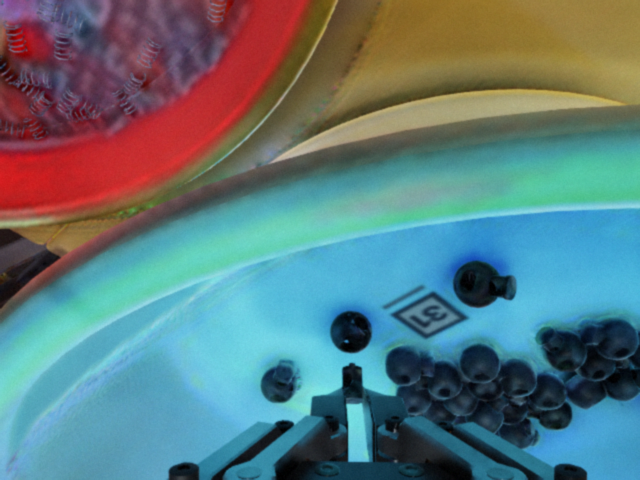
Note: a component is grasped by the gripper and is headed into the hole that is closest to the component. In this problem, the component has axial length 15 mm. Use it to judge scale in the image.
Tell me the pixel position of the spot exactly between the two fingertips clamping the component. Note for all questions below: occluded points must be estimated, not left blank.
(352, 391)
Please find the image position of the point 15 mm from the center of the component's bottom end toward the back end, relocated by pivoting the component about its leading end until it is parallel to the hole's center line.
(352, 397)
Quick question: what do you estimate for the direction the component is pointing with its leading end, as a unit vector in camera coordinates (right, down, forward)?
[0.00, -0.84, 0.54]
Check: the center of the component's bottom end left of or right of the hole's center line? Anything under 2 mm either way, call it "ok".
ok
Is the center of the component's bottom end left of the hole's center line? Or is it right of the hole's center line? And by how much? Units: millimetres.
Right, 0.1 mm
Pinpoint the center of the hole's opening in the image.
(351, 345)
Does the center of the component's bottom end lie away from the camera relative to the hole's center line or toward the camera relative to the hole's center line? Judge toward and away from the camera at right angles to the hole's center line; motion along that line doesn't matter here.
Away
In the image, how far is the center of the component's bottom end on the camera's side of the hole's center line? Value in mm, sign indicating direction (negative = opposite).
-1.6
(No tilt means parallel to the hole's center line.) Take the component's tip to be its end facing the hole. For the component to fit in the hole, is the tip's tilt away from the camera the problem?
No
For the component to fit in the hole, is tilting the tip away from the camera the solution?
Yes
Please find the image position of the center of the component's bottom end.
(351, 363)
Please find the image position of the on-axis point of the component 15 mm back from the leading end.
(352, 400)
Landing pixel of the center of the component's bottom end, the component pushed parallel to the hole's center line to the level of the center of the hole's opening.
(351, 347)
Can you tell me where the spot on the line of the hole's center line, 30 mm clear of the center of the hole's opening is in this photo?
(352, 412)
